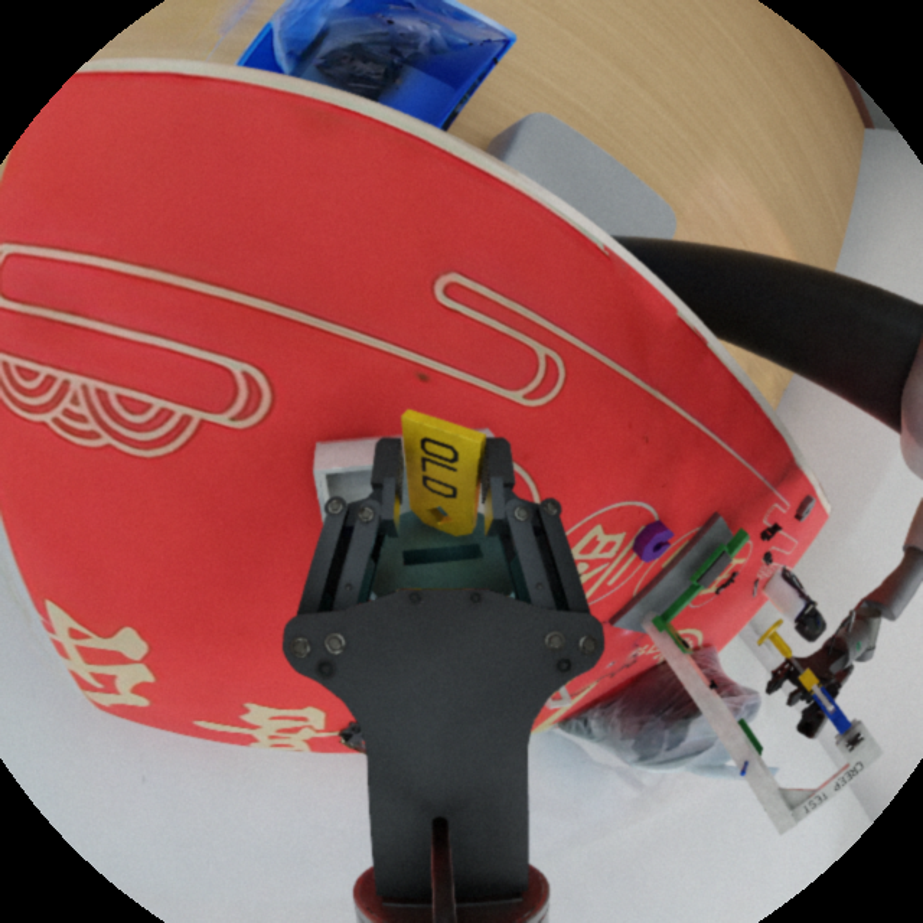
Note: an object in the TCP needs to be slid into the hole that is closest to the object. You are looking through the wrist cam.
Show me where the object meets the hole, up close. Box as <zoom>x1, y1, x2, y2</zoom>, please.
<zoom>330, 370, 570, 610</zoom>
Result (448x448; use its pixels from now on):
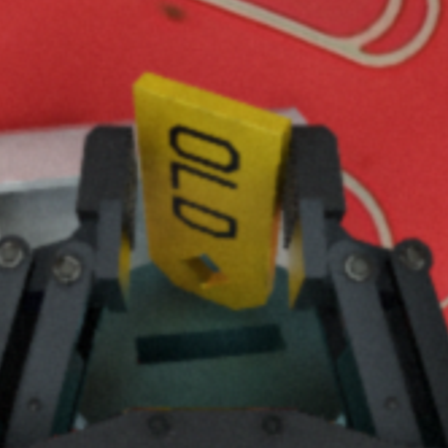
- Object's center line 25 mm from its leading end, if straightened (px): (209, 204)
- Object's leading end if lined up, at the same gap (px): (210, 330)

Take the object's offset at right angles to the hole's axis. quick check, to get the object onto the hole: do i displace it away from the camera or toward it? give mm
toward the camera, 13.9 mm

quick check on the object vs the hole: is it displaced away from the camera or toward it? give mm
away from the camera, 13.9 mm

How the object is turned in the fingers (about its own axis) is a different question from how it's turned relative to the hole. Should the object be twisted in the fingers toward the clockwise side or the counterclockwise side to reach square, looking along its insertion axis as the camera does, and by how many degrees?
the counterclockwise side, 27 degrees

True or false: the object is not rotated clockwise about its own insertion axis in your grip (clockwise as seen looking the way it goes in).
False
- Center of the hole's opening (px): (210, 344)

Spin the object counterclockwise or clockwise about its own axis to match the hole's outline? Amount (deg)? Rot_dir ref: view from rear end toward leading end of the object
35° counterclockwise

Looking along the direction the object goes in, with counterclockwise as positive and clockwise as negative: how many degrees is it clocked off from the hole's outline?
-35°
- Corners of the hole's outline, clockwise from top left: (135, 337), (278, 323), (287, 350), (137, 365)
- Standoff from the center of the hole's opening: 4.3 mm
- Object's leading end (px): (209, 290)
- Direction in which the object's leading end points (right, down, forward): [-0.04, 0.70, 0.71]

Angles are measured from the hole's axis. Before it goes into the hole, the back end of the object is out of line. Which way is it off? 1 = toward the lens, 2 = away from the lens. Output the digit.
1

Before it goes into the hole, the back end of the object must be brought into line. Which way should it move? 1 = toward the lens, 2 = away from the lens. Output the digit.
2
